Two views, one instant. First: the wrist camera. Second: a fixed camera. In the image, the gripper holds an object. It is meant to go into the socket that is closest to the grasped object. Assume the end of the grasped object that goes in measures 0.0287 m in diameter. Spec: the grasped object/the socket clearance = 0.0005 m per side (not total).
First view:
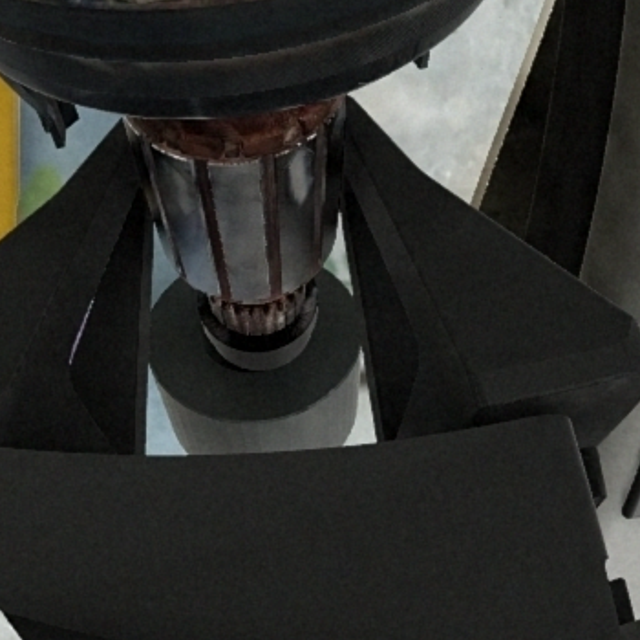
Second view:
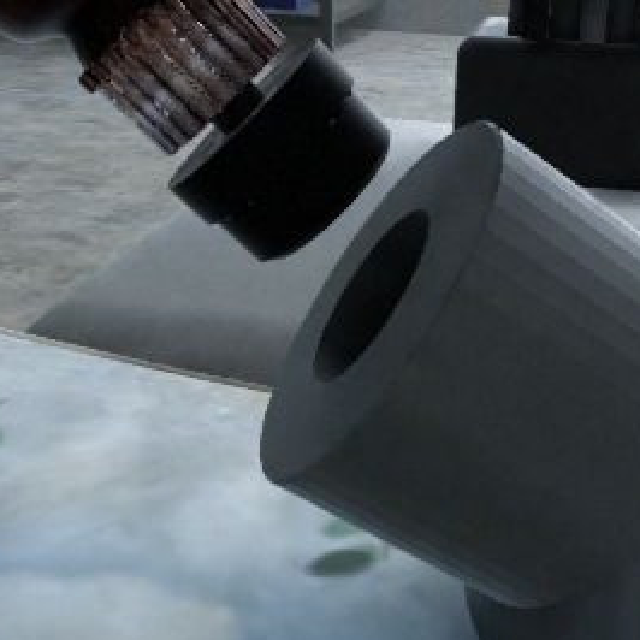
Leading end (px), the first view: (260,325)
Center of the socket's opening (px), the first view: (252,328)
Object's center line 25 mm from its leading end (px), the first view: (255,282)
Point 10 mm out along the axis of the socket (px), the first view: (249,307)
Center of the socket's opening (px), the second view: (369,295)
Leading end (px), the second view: (328,200)
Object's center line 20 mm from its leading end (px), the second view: (224,95)
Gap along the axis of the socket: 12.4 mm
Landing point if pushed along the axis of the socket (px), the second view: (398,246)
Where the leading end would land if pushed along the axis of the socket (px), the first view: (263,350)
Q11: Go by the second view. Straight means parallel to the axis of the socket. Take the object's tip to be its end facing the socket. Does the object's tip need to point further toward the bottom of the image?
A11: No
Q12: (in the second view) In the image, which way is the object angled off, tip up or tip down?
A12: Tip down
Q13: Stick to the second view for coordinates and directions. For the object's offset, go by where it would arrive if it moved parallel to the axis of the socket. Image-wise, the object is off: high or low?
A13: High
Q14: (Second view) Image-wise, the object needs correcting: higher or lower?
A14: Lower
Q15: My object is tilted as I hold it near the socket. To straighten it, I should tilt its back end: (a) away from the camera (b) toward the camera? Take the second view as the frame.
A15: a
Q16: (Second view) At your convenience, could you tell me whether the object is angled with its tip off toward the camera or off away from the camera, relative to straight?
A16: Away
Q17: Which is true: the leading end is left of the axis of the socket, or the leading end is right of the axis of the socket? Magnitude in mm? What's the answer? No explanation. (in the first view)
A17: 2.2 mm right
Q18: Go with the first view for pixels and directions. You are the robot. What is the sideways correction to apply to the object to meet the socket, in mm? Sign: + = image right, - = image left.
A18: -2.2 mm
